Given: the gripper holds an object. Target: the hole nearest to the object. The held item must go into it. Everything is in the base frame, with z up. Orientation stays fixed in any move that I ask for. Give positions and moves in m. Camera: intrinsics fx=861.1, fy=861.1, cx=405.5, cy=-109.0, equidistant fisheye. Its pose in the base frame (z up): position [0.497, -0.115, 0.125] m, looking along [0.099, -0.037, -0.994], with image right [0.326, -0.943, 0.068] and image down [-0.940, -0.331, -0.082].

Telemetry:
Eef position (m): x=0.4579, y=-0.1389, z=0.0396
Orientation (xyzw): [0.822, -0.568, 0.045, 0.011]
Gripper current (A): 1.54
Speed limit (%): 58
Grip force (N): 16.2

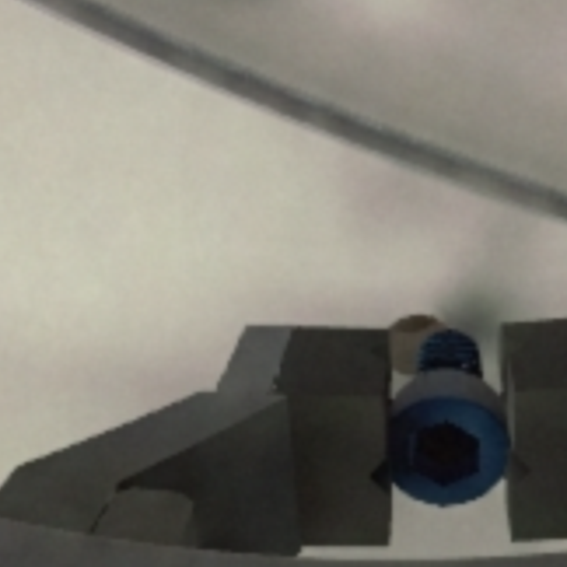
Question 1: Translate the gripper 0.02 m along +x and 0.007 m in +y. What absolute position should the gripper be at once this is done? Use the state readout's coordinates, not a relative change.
x=0.4779, y=-0.1319, z=0.0396
